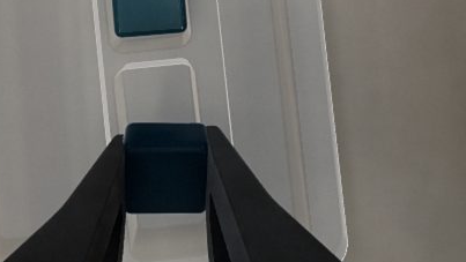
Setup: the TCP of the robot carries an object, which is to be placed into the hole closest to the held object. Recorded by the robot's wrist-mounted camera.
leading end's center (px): (165, 152)
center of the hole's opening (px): (157, 109)
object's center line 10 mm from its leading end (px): (166, 183)
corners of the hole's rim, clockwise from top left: (112, 70), (194, 62), (203, 149), (120, 157)
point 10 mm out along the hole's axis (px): (156, 123)
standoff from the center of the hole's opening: 5.6 mm
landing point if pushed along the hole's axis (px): (165, 143)
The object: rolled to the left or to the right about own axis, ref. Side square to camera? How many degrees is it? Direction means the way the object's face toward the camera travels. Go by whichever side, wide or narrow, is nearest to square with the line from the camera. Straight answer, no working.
right, 2 degrees
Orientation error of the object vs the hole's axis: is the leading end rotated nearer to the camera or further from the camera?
nearer
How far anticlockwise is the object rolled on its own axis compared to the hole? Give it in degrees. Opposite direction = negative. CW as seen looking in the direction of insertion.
-7
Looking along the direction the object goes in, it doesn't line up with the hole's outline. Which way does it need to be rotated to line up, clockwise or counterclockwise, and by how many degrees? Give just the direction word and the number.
counterclockwise 7
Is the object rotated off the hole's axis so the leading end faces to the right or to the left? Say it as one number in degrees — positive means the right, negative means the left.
-2
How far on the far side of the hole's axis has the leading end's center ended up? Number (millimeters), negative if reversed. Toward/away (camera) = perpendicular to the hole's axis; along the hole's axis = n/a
8.8
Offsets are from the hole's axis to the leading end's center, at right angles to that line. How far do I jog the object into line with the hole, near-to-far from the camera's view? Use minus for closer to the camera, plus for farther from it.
-8.8 mm
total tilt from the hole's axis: 18 degrees
